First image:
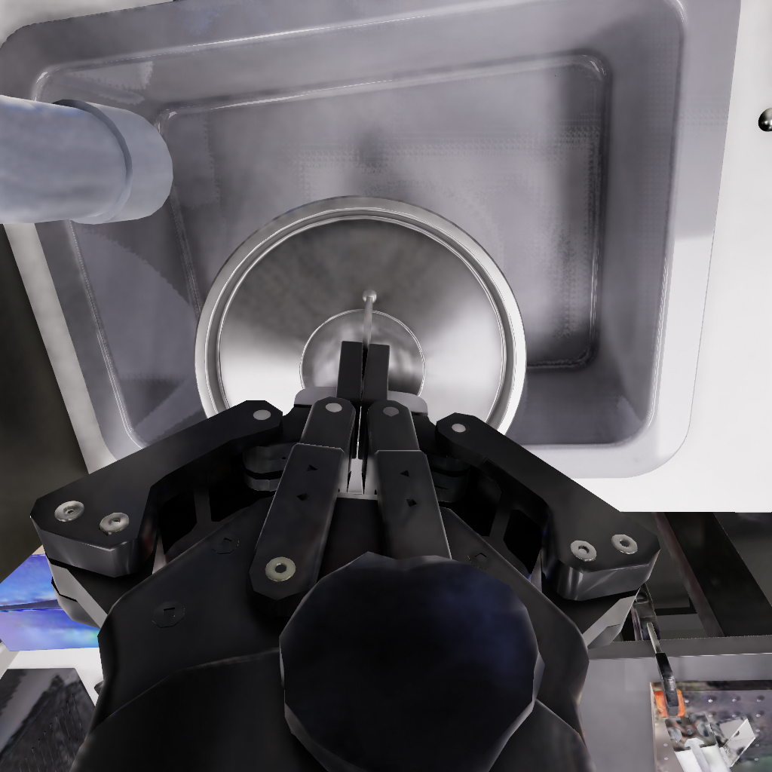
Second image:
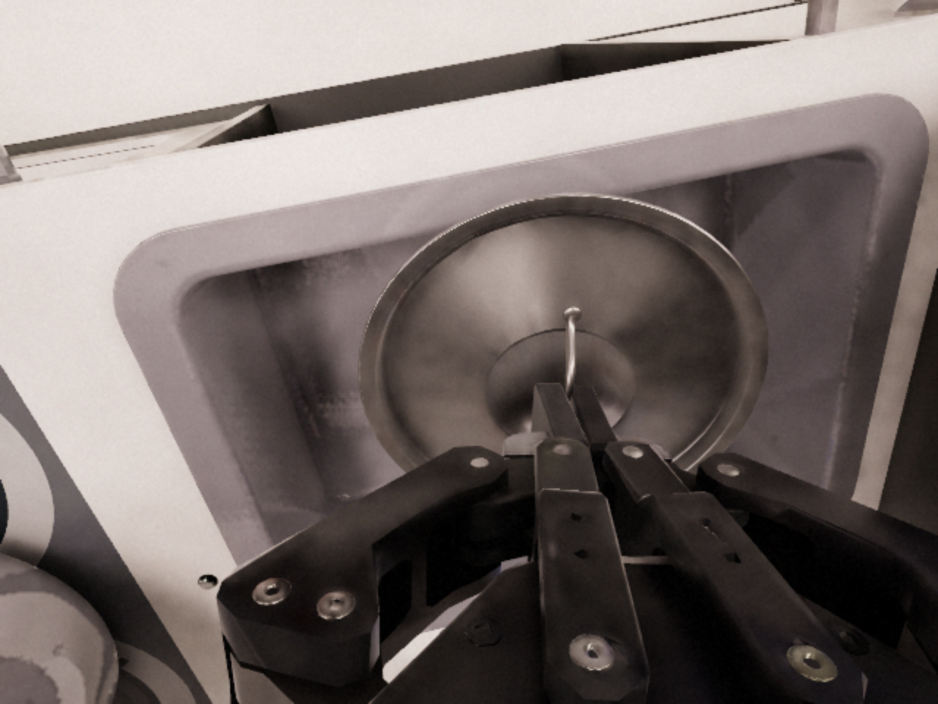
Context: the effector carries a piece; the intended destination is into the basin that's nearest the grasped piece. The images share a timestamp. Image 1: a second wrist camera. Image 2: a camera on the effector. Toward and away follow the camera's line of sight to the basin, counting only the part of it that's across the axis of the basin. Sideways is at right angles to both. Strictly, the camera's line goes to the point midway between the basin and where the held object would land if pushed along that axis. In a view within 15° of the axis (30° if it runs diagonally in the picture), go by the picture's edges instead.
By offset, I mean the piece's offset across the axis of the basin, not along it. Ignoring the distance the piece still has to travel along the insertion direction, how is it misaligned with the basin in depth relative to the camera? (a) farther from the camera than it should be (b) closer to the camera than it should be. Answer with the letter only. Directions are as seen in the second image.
b
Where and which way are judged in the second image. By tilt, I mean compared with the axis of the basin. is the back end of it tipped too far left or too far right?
left
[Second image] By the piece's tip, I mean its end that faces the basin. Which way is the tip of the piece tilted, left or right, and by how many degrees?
Right, 12 degrees
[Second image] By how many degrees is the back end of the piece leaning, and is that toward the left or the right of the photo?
12°, toward the left.
